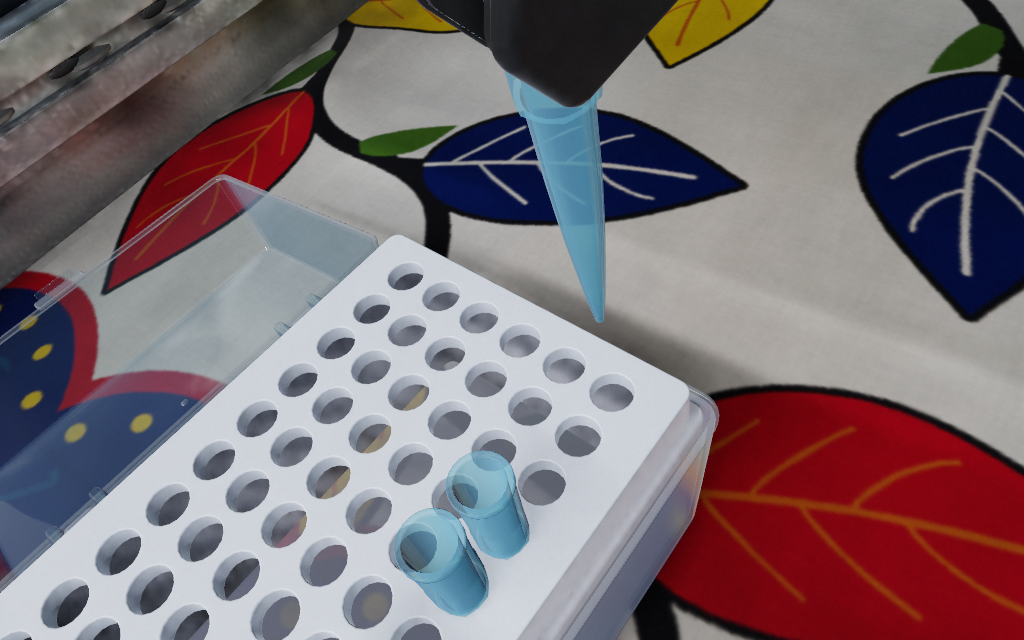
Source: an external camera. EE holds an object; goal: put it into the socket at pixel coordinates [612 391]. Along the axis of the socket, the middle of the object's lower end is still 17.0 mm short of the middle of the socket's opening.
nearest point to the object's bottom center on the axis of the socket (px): x=608, y=336
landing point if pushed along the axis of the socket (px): x=604, y=374
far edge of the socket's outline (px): x=610, y=372
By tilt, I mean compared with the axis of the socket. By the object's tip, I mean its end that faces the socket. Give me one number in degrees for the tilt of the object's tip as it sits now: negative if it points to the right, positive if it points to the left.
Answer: -2°
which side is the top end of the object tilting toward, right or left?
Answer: left
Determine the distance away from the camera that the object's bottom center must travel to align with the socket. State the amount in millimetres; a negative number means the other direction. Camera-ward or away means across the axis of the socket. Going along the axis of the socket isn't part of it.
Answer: -3.6
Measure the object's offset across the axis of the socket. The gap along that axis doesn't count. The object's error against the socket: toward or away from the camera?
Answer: Away
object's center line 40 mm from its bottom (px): x=571, y=166
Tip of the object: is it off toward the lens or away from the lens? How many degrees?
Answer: Away from the lens, 12°
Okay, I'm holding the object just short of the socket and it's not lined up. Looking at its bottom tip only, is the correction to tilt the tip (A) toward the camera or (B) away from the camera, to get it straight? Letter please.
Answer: A
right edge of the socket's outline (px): x=634, y=390
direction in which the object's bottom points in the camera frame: [0.19, 0.42, 0.89]
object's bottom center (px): x=599, y=318
